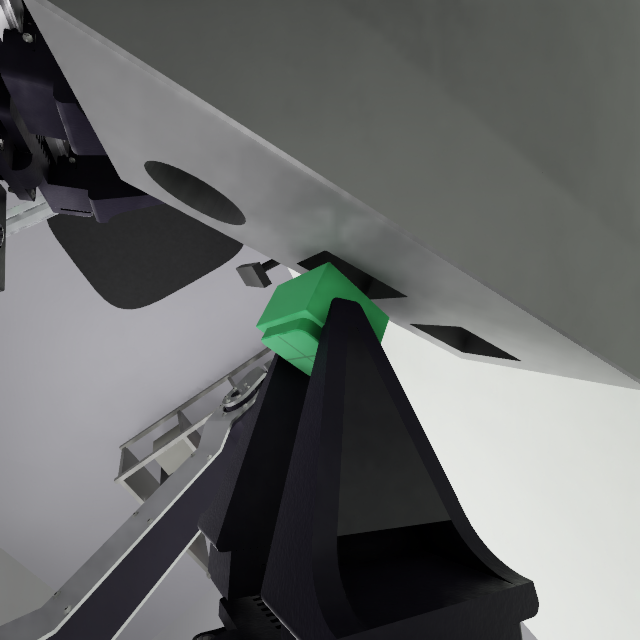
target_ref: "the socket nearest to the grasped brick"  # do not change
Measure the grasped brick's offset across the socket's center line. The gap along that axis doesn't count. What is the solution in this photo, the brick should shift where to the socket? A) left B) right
B
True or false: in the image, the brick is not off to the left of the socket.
False
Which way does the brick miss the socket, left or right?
left
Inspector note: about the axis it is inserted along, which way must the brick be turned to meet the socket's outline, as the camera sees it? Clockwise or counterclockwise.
counterclockwise
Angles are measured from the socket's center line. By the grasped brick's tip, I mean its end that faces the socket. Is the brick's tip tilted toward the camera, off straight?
No.
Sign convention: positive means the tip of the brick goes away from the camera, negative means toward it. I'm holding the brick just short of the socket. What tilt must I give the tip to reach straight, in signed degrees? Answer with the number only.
-21
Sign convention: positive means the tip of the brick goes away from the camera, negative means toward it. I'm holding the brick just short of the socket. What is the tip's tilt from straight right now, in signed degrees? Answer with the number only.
21
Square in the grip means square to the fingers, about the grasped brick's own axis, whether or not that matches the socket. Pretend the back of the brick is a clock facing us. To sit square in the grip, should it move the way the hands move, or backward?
It should move backward, 10°.
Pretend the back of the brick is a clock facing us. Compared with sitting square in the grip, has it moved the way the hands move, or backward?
It has moved the way the hands move, 10°.
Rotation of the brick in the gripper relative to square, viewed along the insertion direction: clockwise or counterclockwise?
Clockwise
